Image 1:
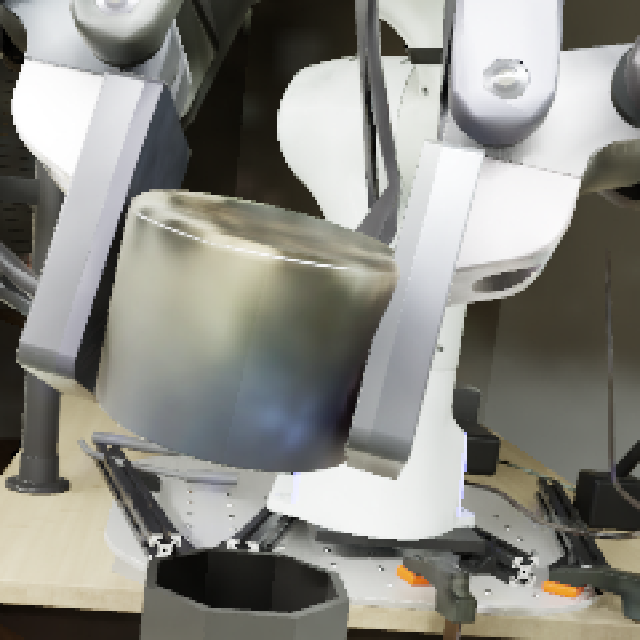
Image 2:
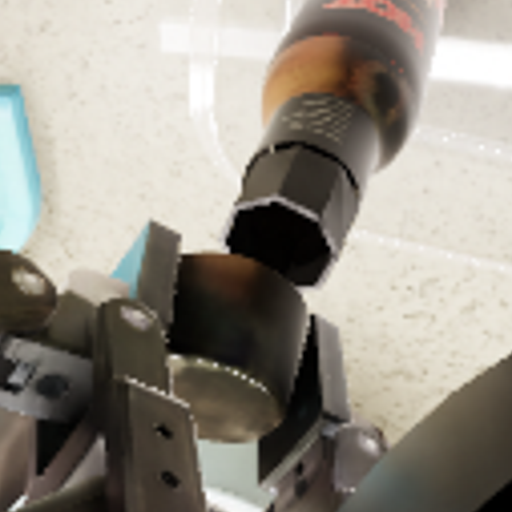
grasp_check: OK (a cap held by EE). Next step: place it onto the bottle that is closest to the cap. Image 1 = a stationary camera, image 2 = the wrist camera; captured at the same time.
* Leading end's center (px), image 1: (227, 417)
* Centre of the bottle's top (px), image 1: (245, 578)
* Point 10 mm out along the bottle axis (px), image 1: (252, 506)
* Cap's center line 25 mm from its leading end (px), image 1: (268, 222)
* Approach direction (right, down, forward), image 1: [-0.09, 0.98, 0.20]
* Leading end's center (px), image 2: (230, 302)
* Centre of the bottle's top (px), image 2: (277, 248)
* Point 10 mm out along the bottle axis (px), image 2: (266, 275)
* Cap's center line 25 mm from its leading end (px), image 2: (197, 403)
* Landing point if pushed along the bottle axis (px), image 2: (258, 242)
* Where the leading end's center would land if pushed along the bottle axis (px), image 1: (212, 578)

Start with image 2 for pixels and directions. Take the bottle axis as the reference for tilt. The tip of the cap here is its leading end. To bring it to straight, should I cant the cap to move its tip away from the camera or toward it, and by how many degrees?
Tip away from the camera, 12°

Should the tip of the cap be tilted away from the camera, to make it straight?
Yes

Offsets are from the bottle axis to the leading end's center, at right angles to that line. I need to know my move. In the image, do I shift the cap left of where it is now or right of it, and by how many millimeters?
Right of it, 4 mm

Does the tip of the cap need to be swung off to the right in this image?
Yes.

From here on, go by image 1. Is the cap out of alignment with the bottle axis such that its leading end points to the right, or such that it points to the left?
Left

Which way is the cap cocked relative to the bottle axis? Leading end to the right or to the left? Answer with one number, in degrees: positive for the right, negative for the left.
-7

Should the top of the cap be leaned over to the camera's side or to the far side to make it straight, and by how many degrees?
To the far side, 11 degrees.

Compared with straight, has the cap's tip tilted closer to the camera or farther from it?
Farther from the camera.
